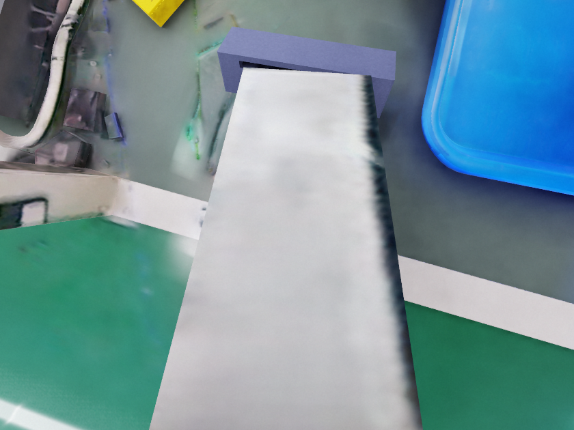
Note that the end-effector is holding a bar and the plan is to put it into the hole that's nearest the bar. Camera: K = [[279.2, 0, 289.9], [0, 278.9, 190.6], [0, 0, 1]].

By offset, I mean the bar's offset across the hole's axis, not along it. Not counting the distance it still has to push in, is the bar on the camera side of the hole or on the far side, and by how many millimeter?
On the camera side, 23 mm.
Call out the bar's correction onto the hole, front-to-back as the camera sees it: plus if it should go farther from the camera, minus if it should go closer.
+23 mm
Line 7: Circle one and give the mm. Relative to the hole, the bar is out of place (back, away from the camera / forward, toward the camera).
Forward, toward the camera, 23 mm
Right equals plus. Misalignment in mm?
11 mm
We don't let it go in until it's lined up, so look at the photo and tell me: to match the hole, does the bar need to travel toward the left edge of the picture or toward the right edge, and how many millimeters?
Toward the left edge, 11 mm
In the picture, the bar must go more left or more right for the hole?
More left
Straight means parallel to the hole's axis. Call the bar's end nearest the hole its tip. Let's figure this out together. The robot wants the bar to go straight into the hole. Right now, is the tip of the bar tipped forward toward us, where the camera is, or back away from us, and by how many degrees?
Back away from us, 3 degrees.
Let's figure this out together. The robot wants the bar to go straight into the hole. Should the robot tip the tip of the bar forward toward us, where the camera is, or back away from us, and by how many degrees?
Forward toward us, 3 degrees.
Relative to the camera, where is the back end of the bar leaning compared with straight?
Toward the camera
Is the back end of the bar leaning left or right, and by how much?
Right, 8°
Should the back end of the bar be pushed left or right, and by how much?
Left, 8°
